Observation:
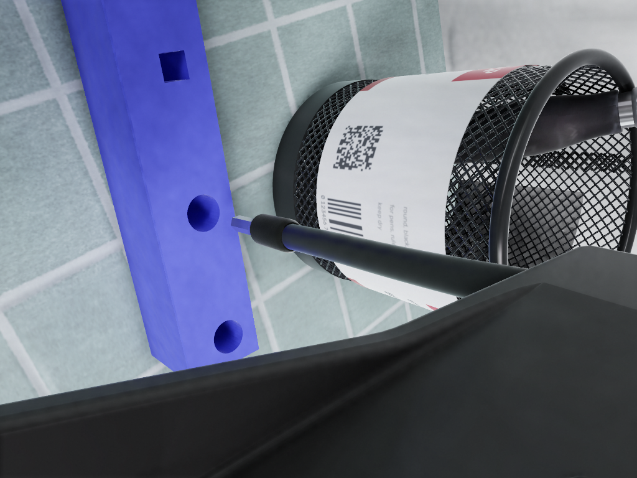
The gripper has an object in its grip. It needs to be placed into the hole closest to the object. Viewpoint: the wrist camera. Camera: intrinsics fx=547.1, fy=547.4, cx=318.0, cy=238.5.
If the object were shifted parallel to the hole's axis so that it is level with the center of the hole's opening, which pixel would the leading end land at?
[218, 218]
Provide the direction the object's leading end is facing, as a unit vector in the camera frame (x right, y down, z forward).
[-0.54, -0.12, 0.83]
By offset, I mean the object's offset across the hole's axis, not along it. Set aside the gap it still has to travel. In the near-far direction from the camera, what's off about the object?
It's too far from the camera.
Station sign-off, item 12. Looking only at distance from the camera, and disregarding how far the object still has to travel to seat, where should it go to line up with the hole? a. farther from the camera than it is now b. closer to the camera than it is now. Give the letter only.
b
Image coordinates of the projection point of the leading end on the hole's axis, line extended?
[221, 218]
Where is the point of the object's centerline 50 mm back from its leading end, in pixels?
[339, 245]
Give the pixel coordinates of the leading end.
[236, 223]
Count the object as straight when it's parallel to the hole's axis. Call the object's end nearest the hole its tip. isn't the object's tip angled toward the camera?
no
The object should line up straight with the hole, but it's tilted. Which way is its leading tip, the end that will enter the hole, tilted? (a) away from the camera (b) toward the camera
a
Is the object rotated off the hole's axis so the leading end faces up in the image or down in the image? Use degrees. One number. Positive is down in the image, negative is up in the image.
1
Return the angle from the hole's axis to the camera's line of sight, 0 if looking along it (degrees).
31 degrees
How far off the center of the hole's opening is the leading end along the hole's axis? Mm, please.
9.4 mm
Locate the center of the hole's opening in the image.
[203, 213]
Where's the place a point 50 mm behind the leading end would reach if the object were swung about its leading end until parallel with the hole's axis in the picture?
[367, 259]
